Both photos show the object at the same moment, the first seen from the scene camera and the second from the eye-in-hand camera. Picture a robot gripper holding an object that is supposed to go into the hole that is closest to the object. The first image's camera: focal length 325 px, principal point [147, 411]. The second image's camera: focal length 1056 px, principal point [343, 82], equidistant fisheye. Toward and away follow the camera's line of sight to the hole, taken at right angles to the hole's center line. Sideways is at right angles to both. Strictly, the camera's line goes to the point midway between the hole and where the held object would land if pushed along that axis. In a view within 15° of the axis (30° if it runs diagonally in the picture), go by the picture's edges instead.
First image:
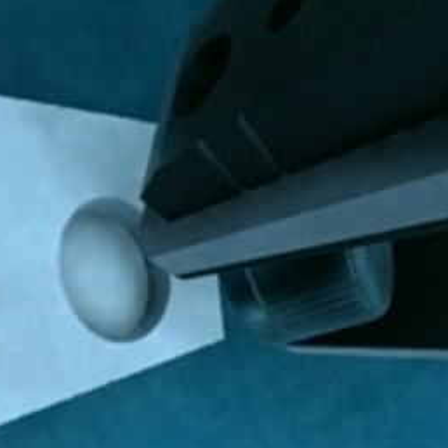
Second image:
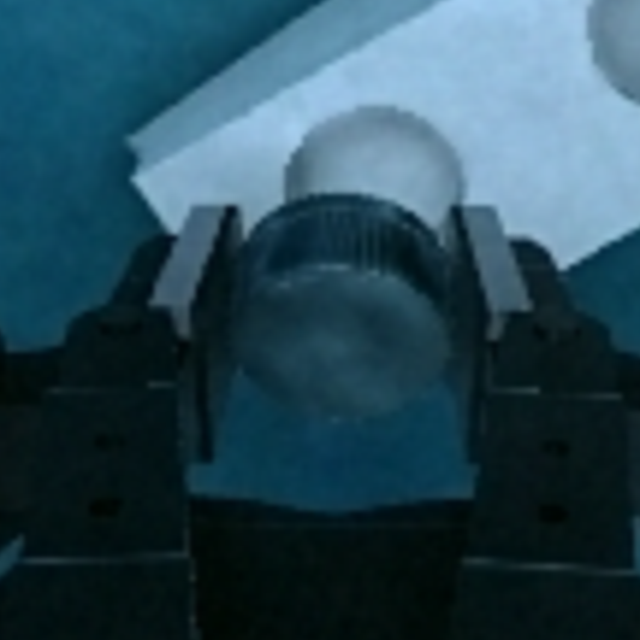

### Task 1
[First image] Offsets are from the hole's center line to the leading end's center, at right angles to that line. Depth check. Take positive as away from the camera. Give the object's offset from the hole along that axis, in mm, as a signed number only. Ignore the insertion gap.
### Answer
+5

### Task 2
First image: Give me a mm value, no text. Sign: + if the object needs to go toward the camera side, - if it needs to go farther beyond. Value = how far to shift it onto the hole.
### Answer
5

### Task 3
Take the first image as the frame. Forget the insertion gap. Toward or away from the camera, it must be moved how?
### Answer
Toward the camera

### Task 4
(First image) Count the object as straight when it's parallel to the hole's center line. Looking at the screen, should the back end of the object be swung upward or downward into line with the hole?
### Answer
downward

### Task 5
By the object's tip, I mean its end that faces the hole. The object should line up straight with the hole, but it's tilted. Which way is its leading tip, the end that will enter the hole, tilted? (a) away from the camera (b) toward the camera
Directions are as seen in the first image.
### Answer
b

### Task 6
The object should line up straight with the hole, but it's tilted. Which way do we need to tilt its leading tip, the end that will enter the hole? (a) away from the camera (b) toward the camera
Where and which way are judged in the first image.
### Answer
a

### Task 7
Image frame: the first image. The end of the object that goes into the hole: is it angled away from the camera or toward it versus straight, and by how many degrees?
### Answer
Toward the camera, 9°

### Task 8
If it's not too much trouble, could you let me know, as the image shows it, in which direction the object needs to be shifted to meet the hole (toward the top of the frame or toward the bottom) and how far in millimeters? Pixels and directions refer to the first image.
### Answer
Toward the top of the frame, 3 mm

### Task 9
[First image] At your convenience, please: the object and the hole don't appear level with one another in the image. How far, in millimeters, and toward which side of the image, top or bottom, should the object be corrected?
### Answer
Toward the top, 3 mm
